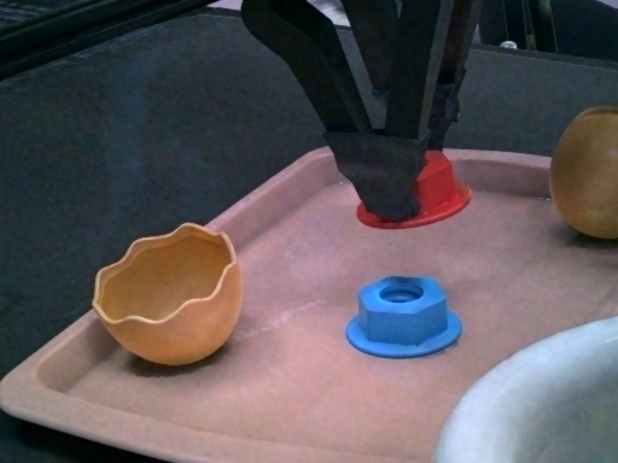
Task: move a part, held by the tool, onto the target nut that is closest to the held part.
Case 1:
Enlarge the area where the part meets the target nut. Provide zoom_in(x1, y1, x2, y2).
zoom_in(310, 150, 510, 350)
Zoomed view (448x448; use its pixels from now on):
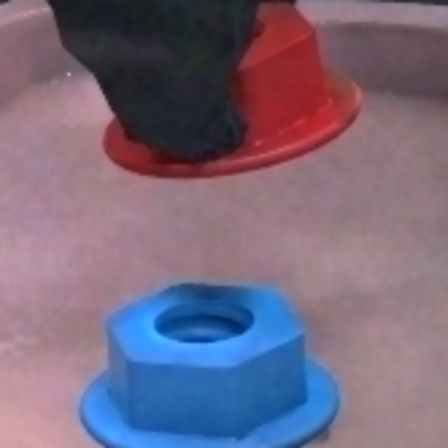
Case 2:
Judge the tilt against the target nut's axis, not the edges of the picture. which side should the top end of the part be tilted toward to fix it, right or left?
right
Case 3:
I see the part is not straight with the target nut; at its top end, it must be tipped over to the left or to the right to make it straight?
It must be tipped to the right.
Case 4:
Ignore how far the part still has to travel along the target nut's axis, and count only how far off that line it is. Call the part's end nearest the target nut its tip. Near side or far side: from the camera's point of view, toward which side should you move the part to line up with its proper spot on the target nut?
Near side
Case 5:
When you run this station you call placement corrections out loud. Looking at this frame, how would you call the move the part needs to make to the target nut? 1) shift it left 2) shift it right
1
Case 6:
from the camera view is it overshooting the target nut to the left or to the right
to the right
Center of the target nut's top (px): [204, 320]
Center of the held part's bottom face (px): [233, 128]
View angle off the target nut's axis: 64.8°
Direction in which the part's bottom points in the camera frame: [0.20, 0.91, 0.36]
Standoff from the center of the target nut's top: 21.8 mm
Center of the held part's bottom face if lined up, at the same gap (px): [194, 167]
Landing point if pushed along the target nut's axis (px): [242, 279]
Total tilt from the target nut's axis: 7.2°
